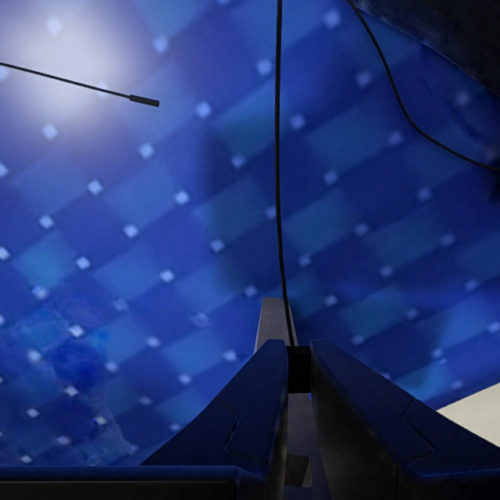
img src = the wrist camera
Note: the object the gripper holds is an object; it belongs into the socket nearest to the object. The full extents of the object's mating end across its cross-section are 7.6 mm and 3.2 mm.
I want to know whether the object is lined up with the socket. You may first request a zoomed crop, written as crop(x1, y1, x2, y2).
crop(150, 230, 420, 500)
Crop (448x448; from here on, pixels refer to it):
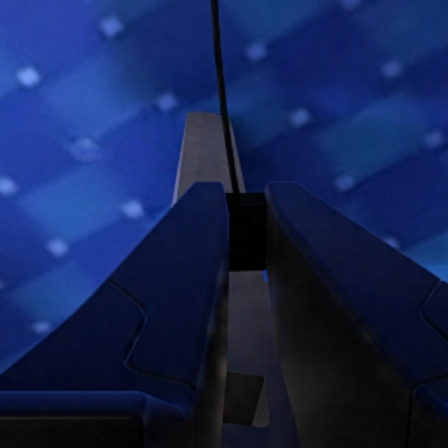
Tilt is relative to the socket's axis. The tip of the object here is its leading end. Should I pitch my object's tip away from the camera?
Yes.
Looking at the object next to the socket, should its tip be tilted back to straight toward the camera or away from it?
Its tip should be tilted back away from the camera.
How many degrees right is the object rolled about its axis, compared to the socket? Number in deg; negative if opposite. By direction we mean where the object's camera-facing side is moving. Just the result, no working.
+2.0
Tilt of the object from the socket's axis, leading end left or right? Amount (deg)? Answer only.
Right, 9.7°
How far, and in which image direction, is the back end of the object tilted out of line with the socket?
9.7° to the left
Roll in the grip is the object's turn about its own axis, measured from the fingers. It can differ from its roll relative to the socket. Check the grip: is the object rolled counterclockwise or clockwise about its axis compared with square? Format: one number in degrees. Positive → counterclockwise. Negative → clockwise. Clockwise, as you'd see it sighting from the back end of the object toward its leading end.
+1.6
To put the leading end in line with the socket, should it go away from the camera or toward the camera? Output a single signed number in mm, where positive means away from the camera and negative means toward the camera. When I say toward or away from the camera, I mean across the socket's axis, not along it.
-8.6
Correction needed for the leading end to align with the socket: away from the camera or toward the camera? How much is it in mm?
Toward, 8.6 mm
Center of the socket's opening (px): (222, 396)
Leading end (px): (243, 266)
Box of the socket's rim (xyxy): [177, 367, 269, 427]
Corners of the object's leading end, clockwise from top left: (218, 259), (266, 258), (269, 272), (219, 273)
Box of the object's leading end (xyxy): [218, 258, 269, 273]
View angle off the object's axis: 53.4°
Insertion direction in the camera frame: [-0.13, 0.90, 0.42]
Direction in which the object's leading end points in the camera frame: [0.02, 0.94, 0.33]
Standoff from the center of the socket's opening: 16.0 mm
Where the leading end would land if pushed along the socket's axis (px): (224, 347)
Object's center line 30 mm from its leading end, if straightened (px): (285, 82)
